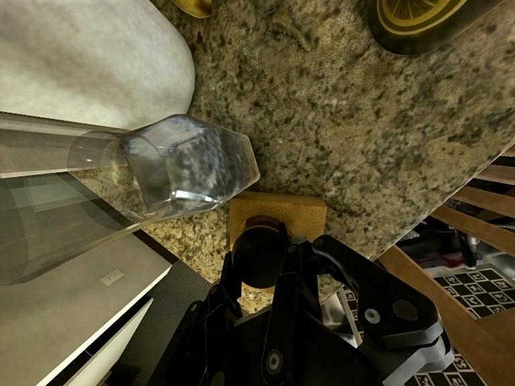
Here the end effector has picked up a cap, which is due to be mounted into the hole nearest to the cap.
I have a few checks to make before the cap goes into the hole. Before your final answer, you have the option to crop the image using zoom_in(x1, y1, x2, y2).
zoom_in(210, 190, 310, 290)
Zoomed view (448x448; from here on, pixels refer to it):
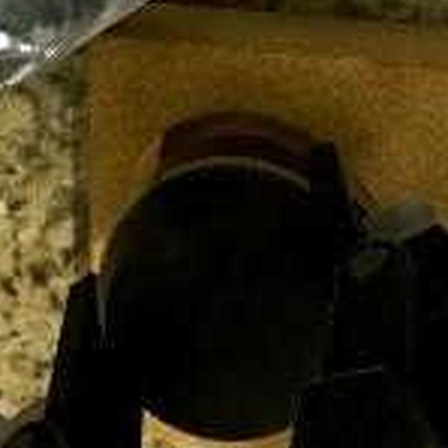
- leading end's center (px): (236, 230)
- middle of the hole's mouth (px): (240, 221)
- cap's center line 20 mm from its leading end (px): (231, 274)
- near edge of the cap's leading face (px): (271, 140)
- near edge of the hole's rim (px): (280, 119)
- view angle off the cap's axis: 26°
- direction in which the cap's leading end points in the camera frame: [0.08, -0.16, 0.98]
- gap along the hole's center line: 4.1 mm
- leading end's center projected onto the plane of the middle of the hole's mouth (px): (240, 222)
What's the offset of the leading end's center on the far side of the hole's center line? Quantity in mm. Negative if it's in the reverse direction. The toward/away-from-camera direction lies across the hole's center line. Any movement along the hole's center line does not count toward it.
0.2
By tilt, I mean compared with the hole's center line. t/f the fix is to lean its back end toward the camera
false
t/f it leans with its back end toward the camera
true
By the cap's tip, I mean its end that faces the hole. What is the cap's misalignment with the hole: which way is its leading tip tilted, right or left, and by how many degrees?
Left, 7 degrees
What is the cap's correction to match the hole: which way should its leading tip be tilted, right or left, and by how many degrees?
Right, 7 degrees
